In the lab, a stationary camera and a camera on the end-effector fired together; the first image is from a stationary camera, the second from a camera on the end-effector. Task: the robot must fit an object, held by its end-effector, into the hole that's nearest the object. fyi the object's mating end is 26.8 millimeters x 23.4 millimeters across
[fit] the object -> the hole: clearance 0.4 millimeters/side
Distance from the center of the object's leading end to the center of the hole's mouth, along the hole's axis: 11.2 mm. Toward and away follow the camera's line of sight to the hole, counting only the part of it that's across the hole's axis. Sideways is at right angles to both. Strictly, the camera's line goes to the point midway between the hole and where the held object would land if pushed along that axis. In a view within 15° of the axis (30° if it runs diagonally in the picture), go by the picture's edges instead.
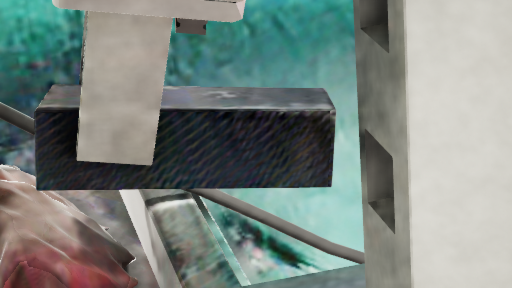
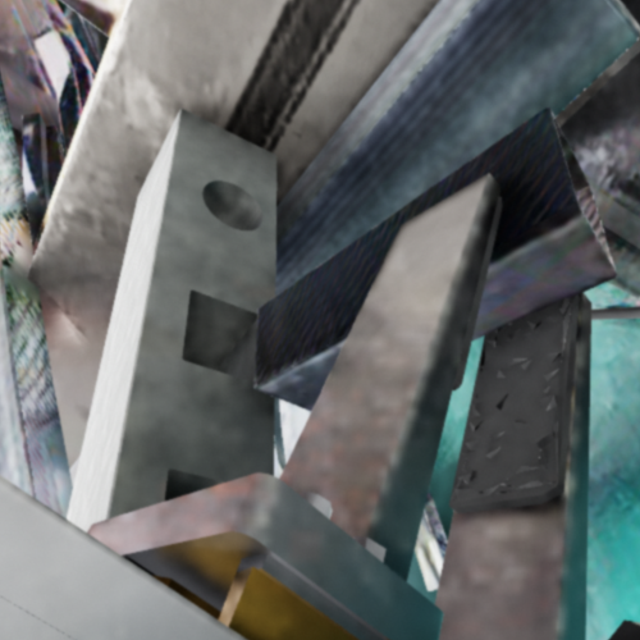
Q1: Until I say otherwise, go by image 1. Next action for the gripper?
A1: Swing the object's back end 11.4° toward the bottom of the picture and 8.1° toward the viewer, pivoting on its leading end. Turn it 3.1° clockwise, as seen from its back end. Shift the object 16.9 mm toward the bottom of the picture and 7.5 mm toward the viewer. Then push it straight in.
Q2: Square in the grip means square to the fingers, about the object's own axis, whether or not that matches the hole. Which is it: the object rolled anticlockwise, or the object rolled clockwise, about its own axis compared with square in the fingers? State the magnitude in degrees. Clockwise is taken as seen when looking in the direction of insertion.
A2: anticlockwise, 20.7°
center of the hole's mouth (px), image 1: (379, 180)
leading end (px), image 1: (329, 137)
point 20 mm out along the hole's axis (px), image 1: (321, 192)
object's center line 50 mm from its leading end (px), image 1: (175, 136)
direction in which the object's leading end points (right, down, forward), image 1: [1.00, 0.00, 0.09]
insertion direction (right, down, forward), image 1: [0.95, -0.19, 0.24]
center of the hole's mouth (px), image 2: (223, 335)
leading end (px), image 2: (283, 360)
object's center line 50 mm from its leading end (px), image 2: (420, 284)
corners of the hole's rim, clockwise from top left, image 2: (190, 289), (260, 315), (258, 384), (181, 359)
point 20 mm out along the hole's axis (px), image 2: (254, 296)
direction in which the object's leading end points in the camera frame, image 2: [-0.69, 0.38, 0.62]
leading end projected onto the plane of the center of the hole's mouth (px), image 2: (265, 380)
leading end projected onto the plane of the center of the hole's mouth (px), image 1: (362, 131)
